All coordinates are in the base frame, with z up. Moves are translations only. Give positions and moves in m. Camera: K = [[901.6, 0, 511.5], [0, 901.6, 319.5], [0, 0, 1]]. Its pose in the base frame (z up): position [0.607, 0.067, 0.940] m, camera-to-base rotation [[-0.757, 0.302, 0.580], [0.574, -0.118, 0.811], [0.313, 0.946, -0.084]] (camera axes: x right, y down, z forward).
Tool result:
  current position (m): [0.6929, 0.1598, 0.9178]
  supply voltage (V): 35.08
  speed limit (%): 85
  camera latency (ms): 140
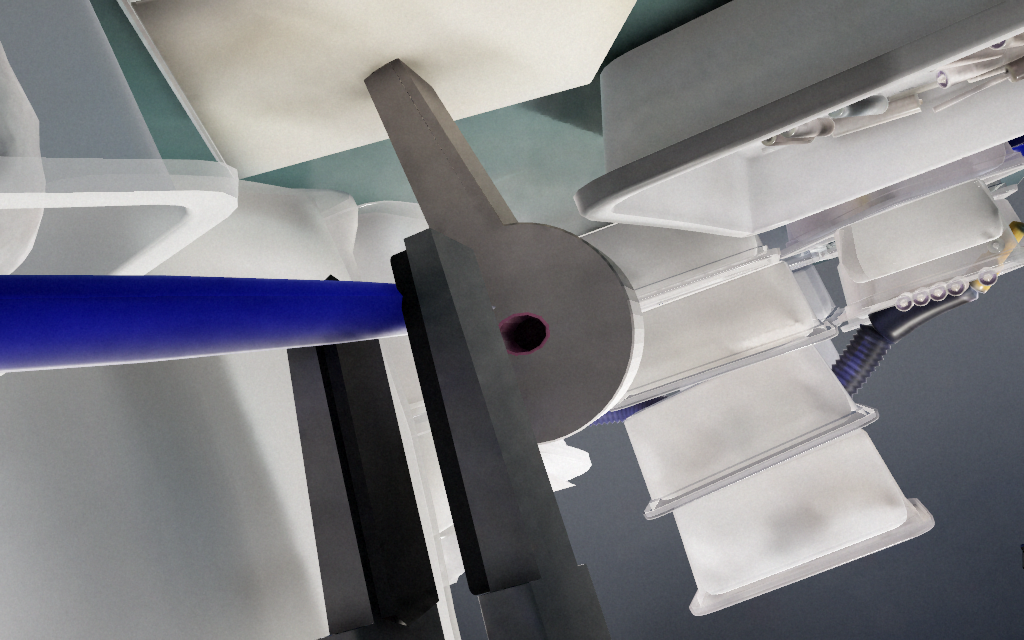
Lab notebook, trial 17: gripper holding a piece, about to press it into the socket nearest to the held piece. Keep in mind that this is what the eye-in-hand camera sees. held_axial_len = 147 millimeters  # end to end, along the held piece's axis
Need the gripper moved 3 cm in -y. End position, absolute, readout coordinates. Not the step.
[0.6929, 0.1298, 0.9178]
